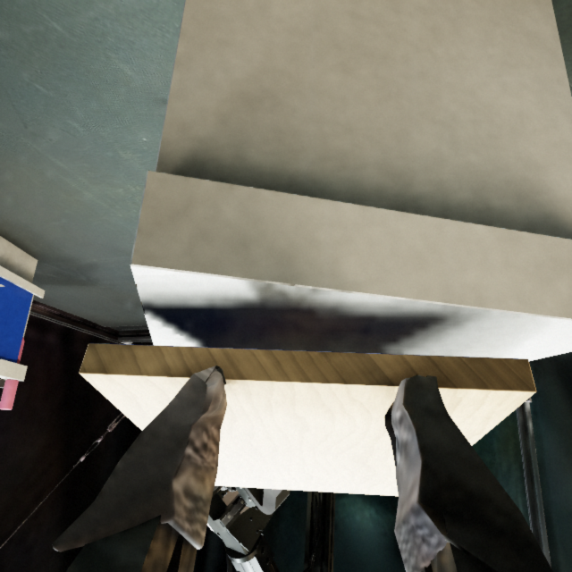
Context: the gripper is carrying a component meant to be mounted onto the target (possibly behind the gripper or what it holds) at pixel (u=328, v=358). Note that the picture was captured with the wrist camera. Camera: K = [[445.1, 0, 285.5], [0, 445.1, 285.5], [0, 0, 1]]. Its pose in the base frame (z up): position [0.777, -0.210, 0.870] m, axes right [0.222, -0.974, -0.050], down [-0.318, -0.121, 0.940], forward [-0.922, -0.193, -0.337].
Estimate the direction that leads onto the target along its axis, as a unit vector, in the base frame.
[0.00, 0.00, -1.00]
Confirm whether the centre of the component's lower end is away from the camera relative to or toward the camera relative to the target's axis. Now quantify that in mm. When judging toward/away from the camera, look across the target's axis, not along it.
Toward, 1.2 mm
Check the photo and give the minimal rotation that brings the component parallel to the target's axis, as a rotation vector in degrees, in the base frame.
[4, -13, 0]
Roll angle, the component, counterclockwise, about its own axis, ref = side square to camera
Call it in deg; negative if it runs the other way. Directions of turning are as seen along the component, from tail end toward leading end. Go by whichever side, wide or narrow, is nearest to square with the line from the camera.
1
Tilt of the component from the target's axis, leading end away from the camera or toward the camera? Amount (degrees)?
Away, 14°
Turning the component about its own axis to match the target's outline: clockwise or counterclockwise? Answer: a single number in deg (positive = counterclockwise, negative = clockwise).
-16
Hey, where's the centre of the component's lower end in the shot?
(303, 434)
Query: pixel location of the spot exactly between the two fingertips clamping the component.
(307, 375)
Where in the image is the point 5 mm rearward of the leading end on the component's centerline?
(303, 450)
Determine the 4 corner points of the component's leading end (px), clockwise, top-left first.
(88, 342), (528, 358), (409, 479), (203, 467)
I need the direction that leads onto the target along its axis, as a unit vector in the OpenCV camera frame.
[0.05, -0.94, 0.34]
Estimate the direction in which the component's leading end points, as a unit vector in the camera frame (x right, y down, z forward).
[0.06, -0.83, 0.55]
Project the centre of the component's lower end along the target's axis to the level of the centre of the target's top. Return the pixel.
(306, 357)
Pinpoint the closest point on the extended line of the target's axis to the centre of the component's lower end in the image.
(326, 435)
